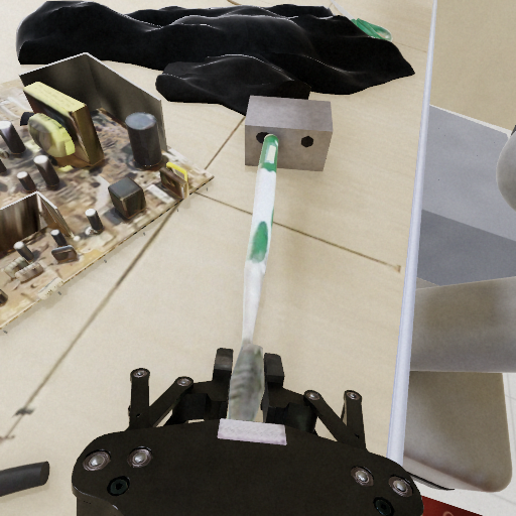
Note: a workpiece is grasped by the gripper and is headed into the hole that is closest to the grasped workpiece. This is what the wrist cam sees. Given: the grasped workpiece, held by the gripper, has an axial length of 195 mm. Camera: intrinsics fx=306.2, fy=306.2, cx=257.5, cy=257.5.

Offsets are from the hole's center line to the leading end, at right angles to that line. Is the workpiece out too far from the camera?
No
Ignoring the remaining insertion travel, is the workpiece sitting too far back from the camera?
No.
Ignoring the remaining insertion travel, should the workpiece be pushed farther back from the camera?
Yes.
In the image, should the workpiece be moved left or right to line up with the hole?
Left
